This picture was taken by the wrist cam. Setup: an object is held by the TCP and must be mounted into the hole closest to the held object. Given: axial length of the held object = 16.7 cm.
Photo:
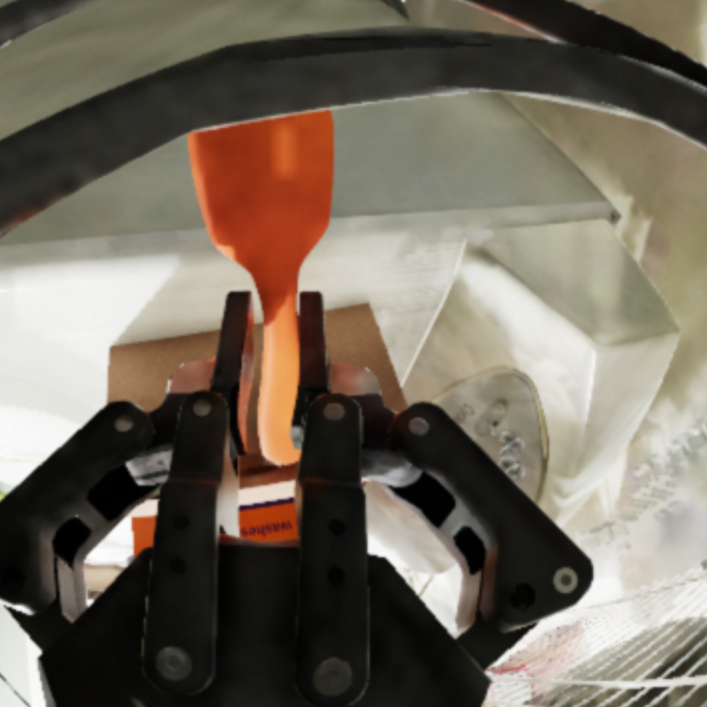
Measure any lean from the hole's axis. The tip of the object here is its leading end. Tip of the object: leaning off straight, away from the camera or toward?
Toward

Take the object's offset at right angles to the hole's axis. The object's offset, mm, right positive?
16.3 mm

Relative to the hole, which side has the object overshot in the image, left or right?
Right

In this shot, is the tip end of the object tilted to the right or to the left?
It's tilted to the left.

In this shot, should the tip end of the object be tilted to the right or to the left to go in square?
It should be tilted to the right.

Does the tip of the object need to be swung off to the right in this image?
Yes.
